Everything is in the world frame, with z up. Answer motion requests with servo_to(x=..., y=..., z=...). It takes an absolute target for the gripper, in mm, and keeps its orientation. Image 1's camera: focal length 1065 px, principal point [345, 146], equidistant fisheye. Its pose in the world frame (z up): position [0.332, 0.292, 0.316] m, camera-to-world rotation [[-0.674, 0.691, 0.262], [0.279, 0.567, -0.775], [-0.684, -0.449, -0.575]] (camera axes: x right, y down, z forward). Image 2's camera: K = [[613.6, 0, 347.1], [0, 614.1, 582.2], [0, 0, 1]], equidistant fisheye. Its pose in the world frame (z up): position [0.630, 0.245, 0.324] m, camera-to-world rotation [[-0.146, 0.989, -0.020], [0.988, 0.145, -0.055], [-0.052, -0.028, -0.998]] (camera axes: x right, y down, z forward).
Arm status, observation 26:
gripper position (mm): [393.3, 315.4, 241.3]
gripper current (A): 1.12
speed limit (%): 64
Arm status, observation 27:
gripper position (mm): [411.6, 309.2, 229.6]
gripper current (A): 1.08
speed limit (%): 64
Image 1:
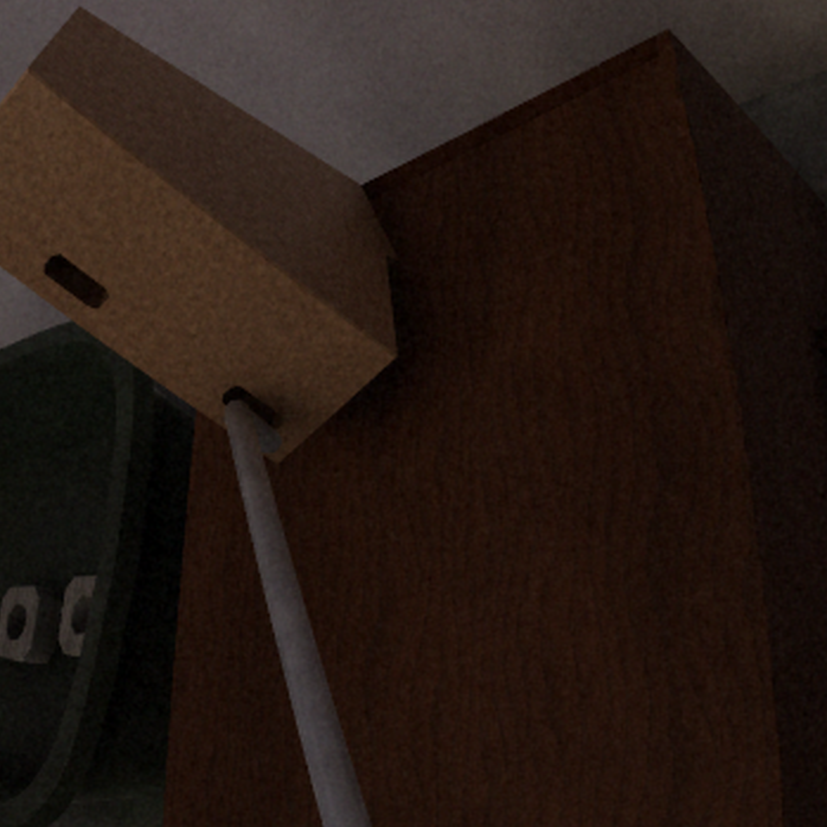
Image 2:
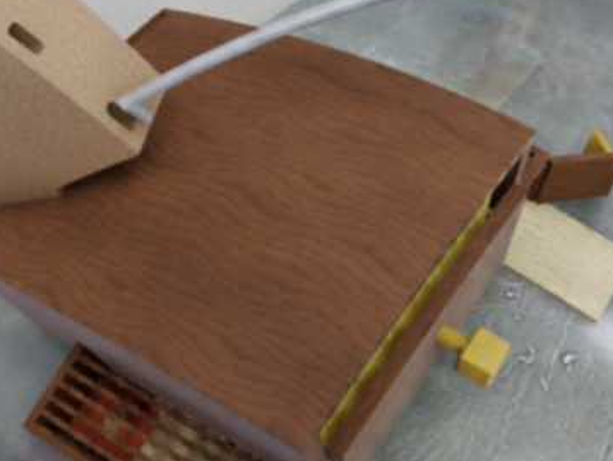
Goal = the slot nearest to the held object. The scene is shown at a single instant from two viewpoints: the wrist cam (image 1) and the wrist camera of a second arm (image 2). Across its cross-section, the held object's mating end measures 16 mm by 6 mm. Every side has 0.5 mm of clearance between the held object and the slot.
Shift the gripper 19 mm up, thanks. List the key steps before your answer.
Now at [411.6, 309.2, 229.6]
Move by [0.0, 0.0, 19.0]
x: 411.6 + 0.0 = 411.6
y: 309.2 + 0.0 = 309.2
z: 229.6 + 19.0 = 248.6
So: servo_to(x=411.6, y=309.2, z=248.6)
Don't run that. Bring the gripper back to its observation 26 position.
servo_to(x=393.3, y=315.4, z=241.3)
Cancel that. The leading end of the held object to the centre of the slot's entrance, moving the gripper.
servo_to(x=411.6, y=304.2, z=227.6)
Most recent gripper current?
1.08 A
